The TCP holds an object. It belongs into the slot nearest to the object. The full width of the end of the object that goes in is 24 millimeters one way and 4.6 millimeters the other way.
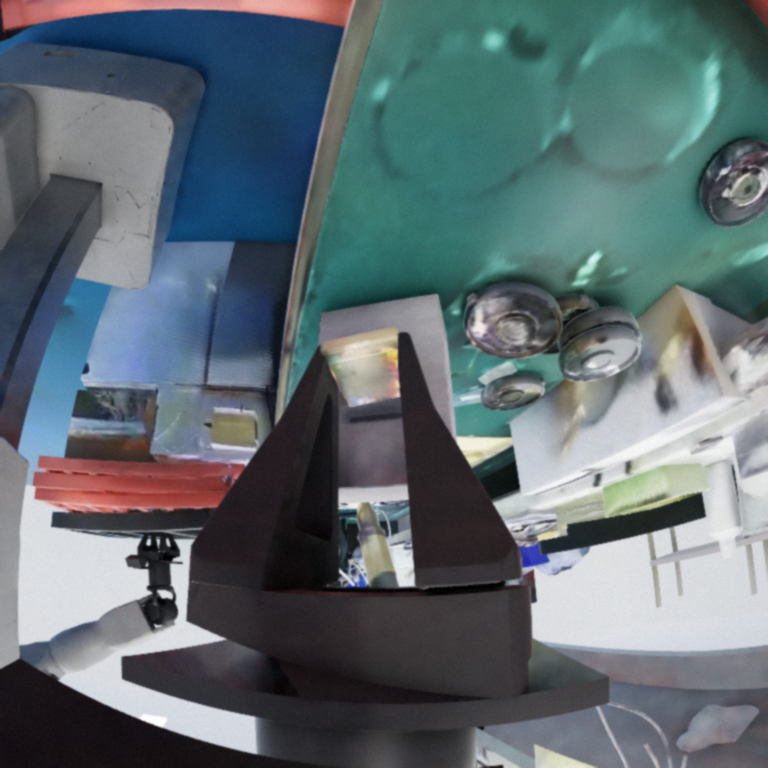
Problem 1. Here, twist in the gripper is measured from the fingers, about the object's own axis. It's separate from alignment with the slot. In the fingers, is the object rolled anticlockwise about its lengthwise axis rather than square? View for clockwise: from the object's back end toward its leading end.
Yes
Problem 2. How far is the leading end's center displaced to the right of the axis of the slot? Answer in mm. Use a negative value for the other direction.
5.0
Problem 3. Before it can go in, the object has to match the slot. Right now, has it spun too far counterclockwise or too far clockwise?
counterclockwise
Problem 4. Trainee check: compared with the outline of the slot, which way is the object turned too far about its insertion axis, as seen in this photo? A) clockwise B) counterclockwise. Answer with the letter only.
B
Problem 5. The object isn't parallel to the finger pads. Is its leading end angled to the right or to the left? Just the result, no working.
Right
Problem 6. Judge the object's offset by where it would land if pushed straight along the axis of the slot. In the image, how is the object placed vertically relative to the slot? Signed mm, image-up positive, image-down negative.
+2.7 mm
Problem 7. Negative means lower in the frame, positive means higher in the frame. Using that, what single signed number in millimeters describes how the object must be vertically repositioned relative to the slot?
-2.7 mm
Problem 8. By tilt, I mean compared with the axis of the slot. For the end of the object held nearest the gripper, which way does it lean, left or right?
right
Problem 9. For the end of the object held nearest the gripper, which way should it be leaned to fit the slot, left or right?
left
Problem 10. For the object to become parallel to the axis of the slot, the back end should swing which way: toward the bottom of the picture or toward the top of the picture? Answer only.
Down
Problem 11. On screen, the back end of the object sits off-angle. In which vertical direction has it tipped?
Up
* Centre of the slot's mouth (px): (371, 411)
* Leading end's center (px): (380, 396)
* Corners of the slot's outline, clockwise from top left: (338, 405), (406, 398), (407, 417), (338, 424)
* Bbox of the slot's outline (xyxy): [338, 398, 407, 424]
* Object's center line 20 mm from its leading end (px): (367, 364)
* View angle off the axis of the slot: 27°
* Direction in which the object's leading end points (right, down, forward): [0.19, 0.55, 0.81]
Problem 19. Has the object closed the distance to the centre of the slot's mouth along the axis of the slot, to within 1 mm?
No
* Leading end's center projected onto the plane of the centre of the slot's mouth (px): (384, 403)
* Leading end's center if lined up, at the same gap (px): (366, 405)
